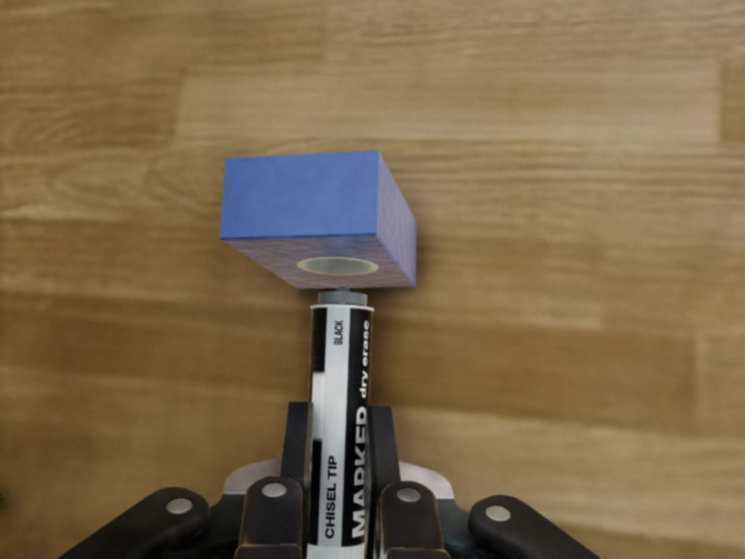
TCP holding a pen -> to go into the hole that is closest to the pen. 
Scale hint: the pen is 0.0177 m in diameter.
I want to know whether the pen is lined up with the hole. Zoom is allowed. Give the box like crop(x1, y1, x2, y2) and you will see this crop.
crop(160, 250, 460, 550)
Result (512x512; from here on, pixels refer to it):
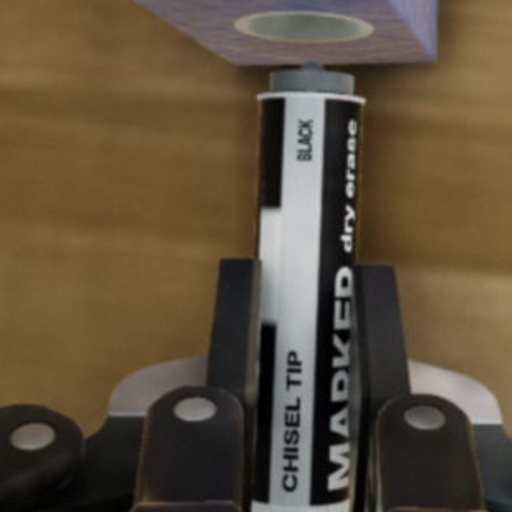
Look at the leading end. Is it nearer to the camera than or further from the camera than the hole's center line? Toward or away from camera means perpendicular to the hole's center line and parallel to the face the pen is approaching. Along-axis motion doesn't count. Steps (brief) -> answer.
Leading end at (312, 60), hole at (304, 27)
Gap along the axis ≈ 4.0 mm
Pushed straight in, it lands at (313, 36)
Its miss has a component of 8.3 px further from the camera
Scale that way ≈ 1.32 px/mm
Offset = 8.3 / 1.32 = 6.3 mm
Answer: Further
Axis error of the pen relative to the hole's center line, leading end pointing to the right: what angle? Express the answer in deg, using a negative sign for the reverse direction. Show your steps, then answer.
Leading end at (312, 60)
50 mm back along its center line: (300, 370)
If it were straight, that would be at (301, 371)
The difference has a component of 1.1 px to the left
At about 6.32 px/mm, that's 1.1 / 6.32 = 0.2 mm
Its tail end leans asin(0.2 / 50) = 0° that way
Answer: 0
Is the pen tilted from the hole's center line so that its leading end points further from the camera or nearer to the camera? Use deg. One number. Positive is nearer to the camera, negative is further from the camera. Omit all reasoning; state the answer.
4
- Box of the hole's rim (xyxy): [244, 14, 363, 40]
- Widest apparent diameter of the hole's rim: 119 px
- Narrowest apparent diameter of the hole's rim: 26 px
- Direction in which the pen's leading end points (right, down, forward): [0.03, -0.99, 0.14]
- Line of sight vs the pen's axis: 82°
